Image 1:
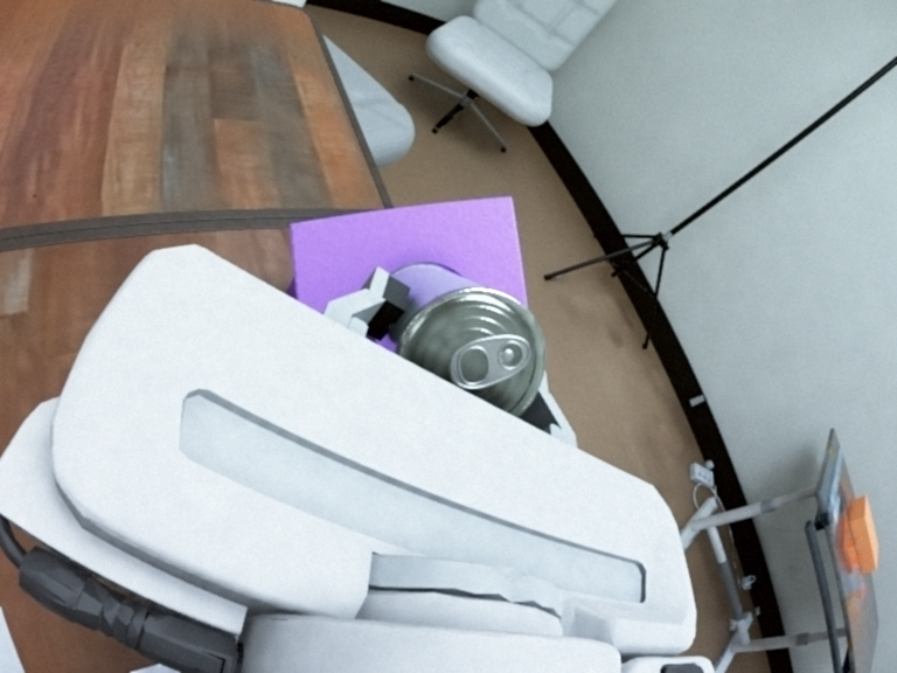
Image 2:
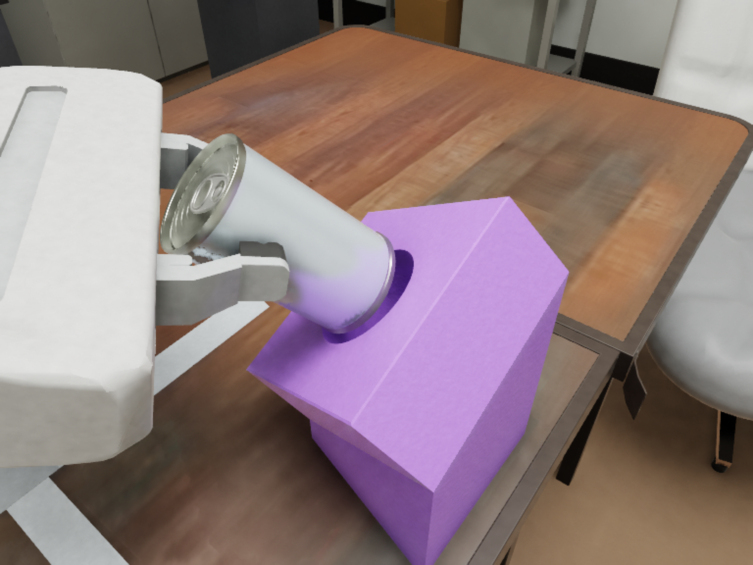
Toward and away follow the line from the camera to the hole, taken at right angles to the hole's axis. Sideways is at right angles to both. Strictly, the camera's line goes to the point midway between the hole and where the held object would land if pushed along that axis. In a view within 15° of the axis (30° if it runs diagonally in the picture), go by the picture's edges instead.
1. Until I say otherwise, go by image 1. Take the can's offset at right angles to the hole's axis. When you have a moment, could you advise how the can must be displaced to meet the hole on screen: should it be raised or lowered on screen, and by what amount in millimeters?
Lowered, 1.0 mm
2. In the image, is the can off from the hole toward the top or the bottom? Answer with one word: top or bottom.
top
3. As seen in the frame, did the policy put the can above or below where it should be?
Above
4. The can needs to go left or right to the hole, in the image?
Right
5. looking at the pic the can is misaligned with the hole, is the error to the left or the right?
to the left
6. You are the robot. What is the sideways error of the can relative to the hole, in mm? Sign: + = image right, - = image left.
-2.4 mm
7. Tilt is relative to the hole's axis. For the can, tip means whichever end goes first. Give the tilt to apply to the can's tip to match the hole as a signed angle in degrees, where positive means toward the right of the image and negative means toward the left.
+11°
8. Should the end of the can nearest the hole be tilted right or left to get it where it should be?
right
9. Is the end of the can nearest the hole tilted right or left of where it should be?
left
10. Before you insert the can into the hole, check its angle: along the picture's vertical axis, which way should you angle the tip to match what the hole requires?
Down
